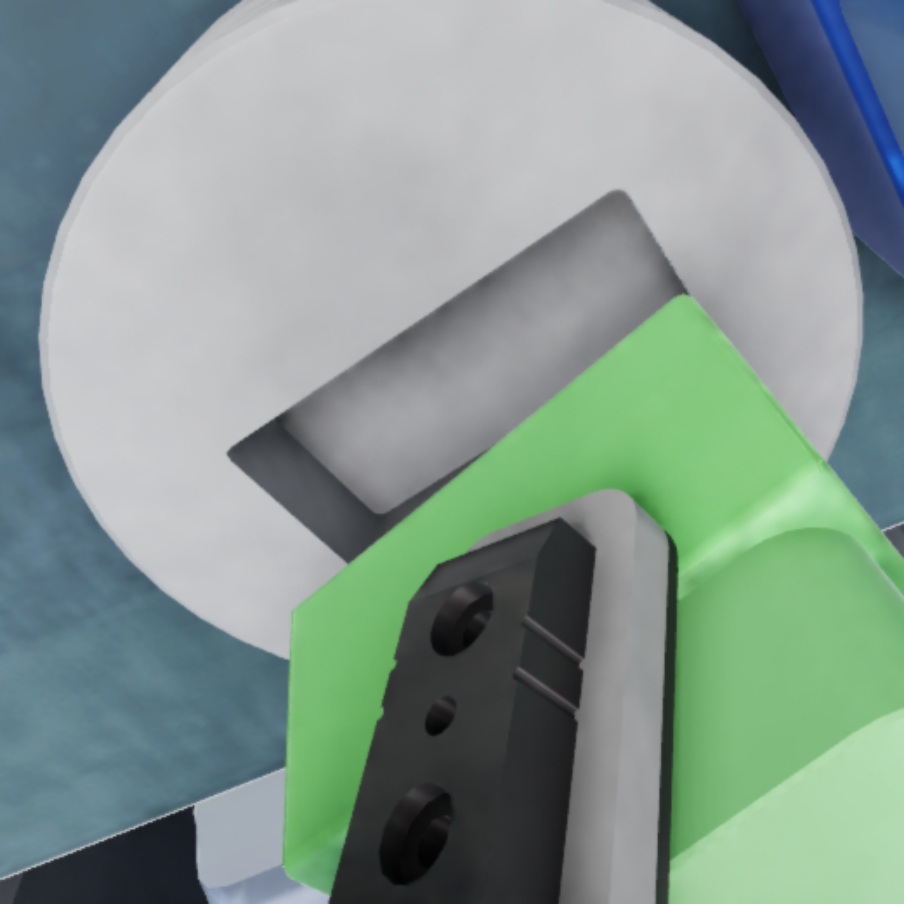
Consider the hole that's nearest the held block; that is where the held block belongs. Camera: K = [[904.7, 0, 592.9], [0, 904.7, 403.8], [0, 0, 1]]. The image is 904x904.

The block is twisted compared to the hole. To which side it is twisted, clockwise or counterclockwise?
Counterclockwise
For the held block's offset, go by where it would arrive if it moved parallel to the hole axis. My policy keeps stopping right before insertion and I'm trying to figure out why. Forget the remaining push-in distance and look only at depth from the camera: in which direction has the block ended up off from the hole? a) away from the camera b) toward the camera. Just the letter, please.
a
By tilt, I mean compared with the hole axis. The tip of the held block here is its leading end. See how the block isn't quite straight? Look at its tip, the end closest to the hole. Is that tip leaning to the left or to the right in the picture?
Left
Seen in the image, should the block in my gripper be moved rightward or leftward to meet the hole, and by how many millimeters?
Leftward, 6.1 mm
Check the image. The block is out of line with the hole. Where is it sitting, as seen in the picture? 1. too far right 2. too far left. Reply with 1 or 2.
1
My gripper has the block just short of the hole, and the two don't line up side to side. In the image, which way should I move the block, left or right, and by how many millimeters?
Left, 6.1 mm
